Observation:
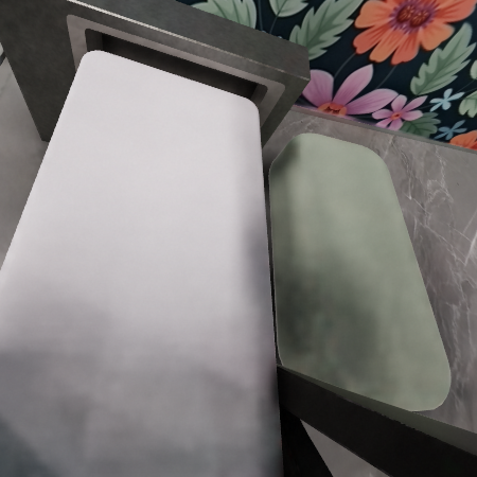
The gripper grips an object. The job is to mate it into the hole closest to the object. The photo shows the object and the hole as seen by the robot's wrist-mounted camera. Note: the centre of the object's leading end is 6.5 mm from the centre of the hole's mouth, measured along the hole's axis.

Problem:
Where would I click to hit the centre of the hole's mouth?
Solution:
x=174, y=94
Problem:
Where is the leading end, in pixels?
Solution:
x=171, y=102
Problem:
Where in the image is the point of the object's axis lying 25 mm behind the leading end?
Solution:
x=166, y=141
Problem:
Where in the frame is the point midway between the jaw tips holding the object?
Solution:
x=134, y=386
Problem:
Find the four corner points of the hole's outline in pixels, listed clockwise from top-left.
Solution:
x=83, y=26, x=269, y=86, x=238, y=142, x=94, y=101
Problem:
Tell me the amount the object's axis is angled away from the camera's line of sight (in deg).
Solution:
40
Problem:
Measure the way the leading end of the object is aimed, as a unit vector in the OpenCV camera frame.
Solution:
[0.07, -0.91, 0.42]
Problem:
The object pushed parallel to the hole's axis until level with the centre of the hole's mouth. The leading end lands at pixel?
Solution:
x=174, y=94
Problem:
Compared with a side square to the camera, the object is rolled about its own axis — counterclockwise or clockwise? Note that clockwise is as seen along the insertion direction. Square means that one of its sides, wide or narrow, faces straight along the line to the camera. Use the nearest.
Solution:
Clockwise
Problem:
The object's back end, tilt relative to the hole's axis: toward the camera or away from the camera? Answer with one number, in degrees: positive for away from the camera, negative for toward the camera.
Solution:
1
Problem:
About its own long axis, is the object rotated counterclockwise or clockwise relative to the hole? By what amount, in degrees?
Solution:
4° clockwise
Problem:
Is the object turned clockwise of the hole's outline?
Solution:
Yes.
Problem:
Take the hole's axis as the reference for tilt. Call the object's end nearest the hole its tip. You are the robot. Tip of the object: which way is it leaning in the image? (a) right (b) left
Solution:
b
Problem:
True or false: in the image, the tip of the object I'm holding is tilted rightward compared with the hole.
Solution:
False
